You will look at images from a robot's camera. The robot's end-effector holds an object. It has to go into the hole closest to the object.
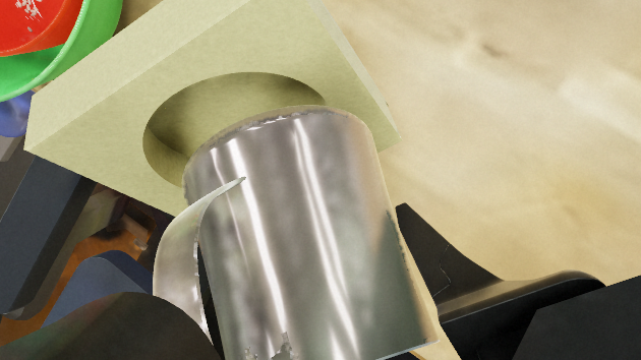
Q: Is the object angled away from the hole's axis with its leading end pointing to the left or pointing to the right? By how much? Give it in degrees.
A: 3° left
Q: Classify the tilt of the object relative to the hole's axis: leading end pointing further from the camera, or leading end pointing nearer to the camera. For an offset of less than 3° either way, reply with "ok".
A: nearer
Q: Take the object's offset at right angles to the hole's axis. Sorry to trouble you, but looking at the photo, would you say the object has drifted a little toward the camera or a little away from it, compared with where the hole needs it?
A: toward
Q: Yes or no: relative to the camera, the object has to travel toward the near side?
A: No
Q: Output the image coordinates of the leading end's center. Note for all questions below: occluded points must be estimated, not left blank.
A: (277, 154)
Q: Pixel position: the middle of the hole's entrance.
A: (243, 143)
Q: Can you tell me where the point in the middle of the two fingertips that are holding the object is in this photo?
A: (306, 256)
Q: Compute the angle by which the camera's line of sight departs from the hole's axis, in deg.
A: 51
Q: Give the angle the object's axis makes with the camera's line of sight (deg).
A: 62
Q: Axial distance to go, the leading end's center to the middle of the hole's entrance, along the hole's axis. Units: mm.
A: 13.7 mm
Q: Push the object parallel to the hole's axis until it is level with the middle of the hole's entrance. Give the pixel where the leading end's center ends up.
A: (270, 129)
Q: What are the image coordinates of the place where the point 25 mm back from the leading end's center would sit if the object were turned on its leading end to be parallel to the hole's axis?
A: (289, 206)
